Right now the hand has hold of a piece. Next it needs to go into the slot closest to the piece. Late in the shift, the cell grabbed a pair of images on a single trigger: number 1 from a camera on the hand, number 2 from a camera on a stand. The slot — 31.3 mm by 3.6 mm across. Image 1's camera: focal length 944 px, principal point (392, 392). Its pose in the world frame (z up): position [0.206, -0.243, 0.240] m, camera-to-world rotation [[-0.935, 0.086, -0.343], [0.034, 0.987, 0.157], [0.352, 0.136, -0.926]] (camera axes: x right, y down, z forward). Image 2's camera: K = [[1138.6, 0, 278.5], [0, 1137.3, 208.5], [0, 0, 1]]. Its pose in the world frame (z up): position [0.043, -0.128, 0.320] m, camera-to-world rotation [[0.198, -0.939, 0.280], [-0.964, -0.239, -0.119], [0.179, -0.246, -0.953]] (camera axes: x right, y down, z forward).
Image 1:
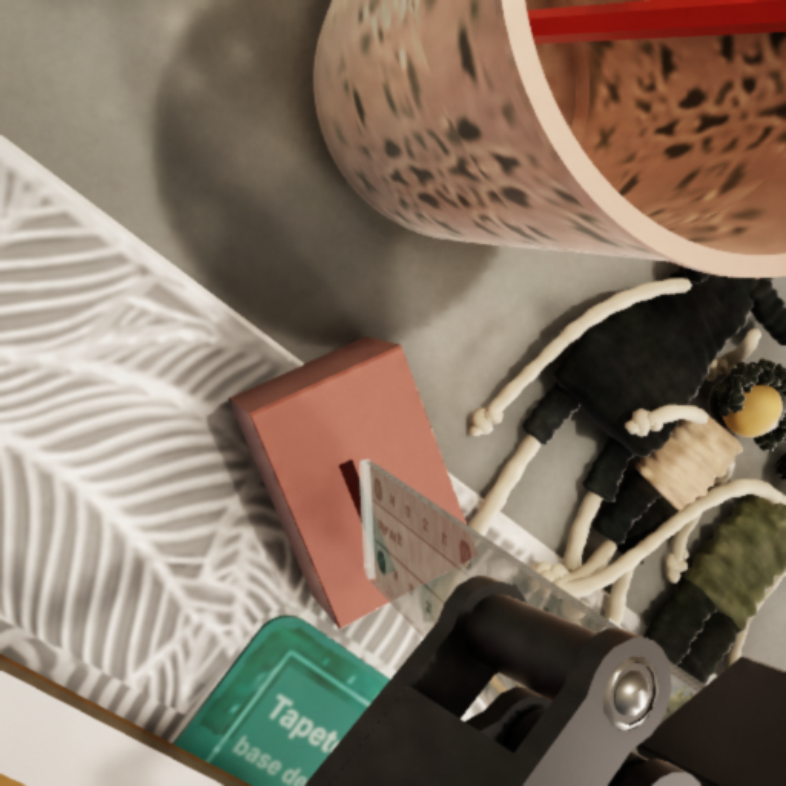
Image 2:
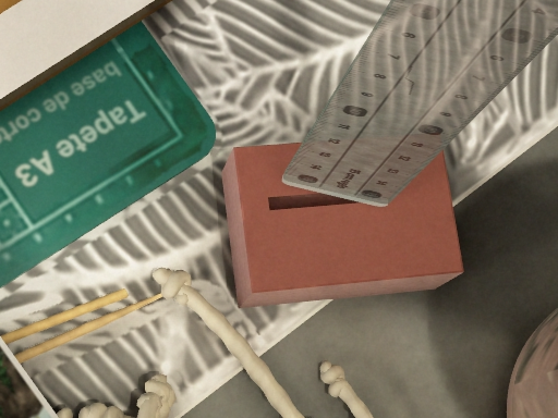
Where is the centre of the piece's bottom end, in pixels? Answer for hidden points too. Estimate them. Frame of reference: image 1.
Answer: (365, 516)

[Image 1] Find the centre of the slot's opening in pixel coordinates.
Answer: (367, 518)

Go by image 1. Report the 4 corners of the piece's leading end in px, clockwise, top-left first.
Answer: (358, 459), (365, 458), (371, 572), (364, 573)

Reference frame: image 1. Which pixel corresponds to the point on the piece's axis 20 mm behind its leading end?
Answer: (392, 540)

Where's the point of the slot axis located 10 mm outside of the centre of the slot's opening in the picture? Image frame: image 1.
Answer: (381, 529)

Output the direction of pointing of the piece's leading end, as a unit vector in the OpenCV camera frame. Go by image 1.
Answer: [-0.33, -0.14, 0.93]

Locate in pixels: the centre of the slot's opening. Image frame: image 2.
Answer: (325, 199)

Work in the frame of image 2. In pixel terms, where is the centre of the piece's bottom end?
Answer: (333, 192)

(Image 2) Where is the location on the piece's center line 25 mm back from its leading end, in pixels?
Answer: (355, 164)

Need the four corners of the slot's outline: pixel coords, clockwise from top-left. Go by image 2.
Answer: (267, 197), (379, 188), (381, 200), (269, 210)

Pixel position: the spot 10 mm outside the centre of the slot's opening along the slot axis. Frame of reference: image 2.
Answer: (333, 189)

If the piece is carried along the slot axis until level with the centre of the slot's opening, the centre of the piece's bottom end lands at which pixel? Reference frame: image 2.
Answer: (330, 195)

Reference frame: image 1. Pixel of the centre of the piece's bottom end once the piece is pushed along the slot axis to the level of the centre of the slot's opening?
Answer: (361, 514)

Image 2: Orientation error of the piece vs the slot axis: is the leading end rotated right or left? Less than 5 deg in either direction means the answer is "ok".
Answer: ok

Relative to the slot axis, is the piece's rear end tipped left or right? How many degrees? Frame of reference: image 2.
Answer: 0 deg

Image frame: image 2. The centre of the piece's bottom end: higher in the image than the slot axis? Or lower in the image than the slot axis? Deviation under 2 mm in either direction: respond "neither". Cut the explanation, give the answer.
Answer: neither

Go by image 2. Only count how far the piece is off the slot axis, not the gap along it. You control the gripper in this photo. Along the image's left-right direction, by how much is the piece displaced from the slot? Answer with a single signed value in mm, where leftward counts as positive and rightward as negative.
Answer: -1.7 mm

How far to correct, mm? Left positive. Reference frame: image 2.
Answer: 1.7 mm

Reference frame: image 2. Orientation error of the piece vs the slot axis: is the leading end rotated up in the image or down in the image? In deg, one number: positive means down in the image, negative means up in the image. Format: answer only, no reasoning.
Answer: 1

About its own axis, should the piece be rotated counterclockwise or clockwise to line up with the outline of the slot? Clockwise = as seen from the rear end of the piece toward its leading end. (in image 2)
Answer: counterclockwise

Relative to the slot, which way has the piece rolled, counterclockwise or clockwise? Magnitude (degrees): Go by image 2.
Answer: 19 deg clockwise

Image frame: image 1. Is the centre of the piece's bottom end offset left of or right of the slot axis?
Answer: left

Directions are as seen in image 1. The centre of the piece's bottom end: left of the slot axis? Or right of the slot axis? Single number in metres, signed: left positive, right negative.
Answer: 0.0016
